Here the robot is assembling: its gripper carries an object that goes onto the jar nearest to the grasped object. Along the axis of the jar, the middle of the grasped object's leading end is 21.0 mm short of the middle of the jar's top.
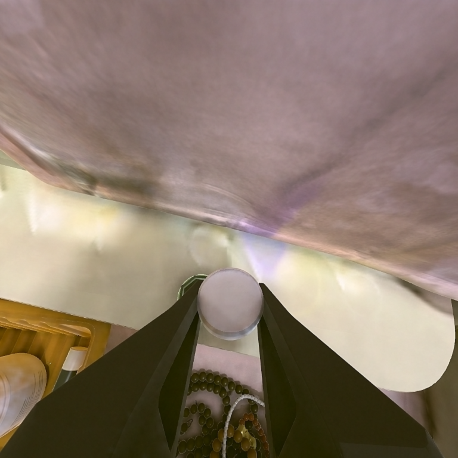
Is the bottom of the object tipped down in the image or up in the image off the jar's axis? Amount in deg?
Down, 16°
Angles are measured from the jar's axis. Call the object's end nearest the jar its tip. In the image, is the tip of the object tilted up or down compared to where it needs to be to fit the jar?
down
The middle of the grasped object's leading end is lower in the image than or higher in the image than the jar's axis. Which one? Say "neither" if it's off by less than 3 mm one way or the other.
Lower
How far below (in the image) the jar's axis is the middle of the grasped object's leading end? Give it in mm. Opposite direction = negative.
+4
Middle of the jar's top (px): [200, 296]
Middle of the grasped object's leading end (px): [229, 303]
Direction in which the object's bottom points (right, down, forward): [-0.03, 0.63, 0.78]
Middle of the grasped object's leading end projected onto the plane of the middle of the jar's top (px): [225, 304]
